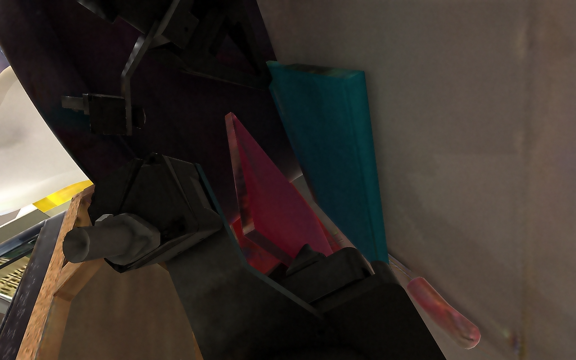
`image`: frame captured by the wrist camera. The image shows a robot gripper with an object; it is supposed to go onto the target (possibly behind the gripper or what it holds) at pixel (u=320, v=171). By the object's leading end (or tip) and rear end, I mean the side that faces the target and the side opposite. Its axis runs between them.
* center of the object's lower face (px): x=300, y=216
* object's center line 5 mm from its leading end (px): x=296, y=219
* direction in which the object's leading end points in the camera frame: [0.85, -0.52, -0.13]
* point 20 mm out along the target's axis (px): x=303, y=180
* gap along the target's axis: 39.7 mm
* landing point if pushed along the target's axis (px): x=333, y=197
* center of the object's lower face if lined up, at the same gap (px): x=286, y=190
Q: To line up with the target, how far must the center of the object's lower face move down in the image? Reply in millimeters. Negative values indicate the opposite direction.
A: -29.5
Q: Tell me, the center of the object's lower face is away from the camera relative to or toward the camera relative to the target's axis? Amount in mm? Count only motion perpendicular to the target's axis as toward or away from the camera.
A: Hard to tell from this view: somewhere between 4.0 mm toward and 13.0 mm away. I'd look again from closer, or from another side.
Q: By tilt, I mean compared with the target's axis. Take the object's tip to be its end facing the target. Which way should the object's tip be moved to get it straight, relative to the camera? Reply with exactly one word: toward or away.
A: away
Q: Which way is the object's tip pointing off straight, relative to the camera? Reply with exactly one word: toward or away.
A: toward
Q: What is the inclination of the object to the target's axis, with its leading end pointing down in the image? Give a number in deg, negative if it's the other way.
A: -1
